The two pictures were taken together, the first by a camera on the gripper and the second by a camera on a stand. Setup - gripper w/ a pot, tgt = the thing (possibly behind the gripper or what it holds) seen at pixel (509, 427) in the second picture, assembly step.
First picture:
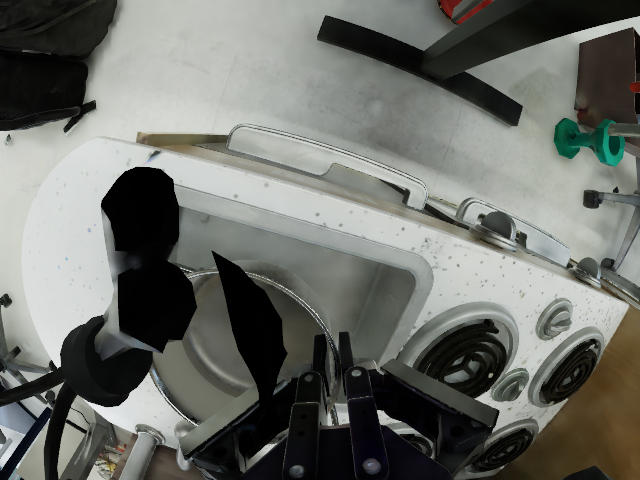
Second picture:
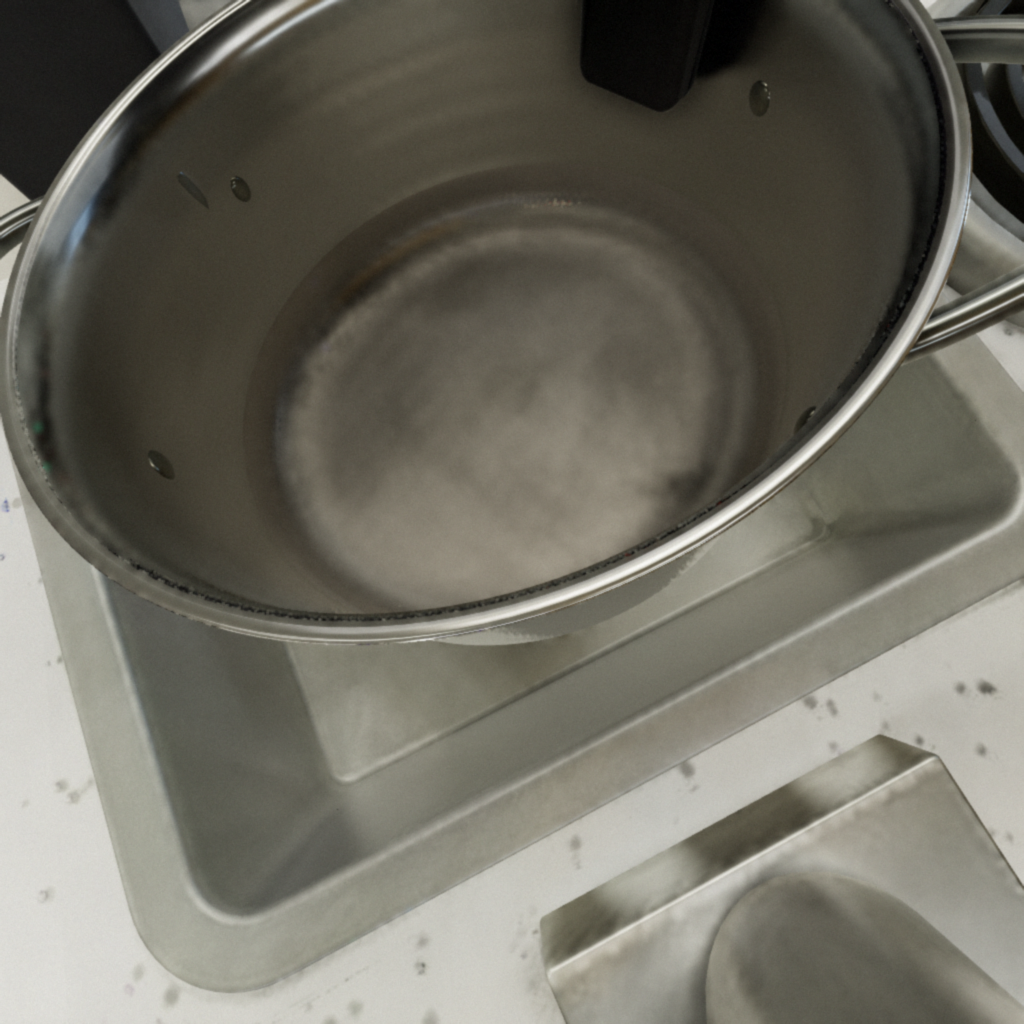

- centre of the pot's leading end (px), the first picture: (255,331)
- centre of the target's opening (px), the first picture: (258,322)
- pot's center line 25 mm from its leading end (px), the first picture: (247,345)
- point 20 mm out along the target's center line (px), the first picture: (254,337)
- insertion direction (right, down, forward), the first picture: [-0.02, -0.32, 0.95]
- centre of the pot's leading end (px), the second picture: (504,400)
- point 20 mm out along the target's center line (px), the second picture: (506,393)
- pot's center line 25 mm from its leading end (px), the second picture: (478,332)
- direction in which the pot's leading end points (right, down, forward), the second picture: [0.19, 0.34, 0.92]
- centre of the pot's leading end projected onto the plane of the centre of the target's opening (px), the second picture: (506,423)
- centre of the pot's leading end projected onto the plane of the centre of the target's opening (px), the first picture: (258,321)
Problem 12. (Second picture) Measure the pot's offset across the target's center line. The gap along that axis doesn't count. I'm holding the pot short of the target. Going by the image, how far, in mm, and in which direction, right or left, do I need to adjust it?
0.8 mm, right
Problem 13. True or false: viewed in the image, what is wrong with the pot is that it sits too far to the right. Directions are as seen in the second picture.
False
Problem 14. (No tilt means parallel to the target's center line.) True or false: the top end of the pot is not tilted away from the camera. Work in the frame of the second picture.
False
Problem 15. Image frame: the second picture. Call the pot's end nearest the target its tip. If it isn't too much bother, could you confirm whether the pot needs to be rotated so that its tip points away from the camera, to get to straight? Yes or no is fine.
Yes
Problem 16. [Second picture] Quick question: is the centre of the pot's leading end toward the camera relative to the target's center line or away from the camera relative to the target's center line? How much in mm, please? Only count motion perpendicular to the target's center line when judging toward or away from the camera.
1.1 mm away
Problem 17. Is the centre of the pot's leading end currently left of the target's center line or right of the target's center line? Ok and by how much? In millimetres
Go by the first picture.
0.4 mm left
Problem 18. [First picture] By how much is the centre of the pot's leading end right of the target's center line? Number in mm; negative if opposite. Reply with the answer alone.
-0.4
